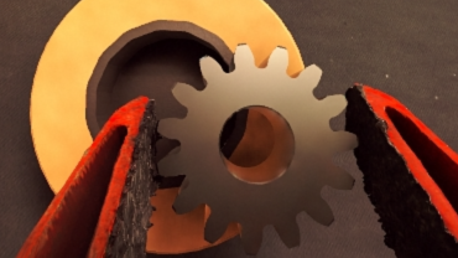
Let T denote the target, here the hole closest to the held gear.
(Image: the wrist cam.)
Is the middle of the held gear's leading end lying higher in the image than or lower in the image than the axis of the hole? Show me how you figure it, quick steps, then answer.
Leading end at (246, 137), hole at (166, 101)
Gap along the axis ≈ 9.0 mm
Pushed straight in, it lands at (246, 135)
Its miss has a component of 33.8 px toward the bottom of the picture
Scale that way ≈ 3.5 px/mm
Offset = 33.8 / 3.5 = 9.7 mm
Final answer: lower
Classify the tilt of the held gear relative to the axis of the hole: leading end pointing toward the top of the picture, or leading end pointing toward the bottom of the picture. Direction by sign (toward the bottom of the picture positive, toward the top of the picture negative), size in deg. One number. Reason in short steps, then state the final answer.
Leading end at (246, 137)
20 mm back along its center line: (254, 142)
If it were straight, that would be at (246, 144)
The difference has a component of 2.1 px toward the top of the picture
At about 4.74 px/mm, that's 2.1 / 4.74 = 0.4 mm
Its back end leans asin(0.4 / 20) = 1° that way, so its leading end points toward the bottom of the picture
Final answer: 1
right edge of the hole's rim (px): (238, 101)
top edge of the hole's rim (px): (167, 29)
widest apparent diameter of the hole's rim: 147 px
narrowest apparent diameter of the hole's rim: 142 px
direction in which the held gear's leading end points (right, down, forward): [-0.01, 0.20, 0.98]
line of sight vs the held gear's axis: 6°
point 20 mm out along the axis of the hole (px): (150, 100)
